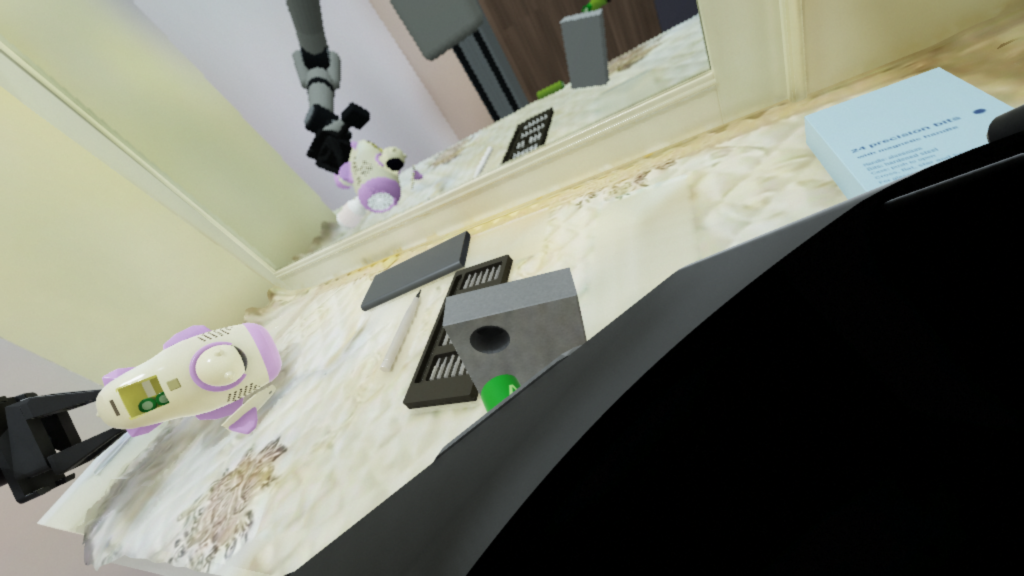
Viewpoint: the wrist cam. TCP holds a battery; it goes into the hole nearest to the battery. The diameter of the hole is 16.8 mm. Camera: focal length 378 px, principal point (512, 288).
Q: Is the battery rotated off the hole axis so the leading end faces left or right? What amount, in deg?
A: Left, 18.8 degrees

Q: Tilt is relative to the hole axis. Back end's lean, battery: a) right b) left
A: a

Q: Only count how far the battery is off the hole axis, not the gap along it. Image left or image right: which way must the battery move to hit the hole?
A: Image left

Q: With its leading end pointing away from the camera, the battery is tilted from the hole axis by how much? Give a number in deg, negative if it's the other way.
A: 7.3

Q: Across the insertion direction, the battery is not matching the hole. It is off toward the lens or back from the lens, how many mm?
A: Toward the lens, 8 mm.

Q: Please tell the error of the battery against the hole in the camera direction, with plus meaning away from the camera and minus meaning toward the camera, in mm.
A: -8 mm
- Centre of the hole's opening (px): (490, 340)
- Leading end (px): (498, 387)
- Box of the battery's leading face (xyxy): [479, 371, 517, 402]
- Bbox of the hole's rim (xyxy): [469, 325, 510, 353]
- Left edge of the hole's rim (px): (469, 340)
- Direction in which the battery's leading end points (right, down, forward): [-0.37, -0.48, 0.79]
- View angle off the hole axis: 46.2 degrees
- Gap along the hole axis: 30 mm
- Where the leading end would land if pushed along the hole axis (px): (497, 326)
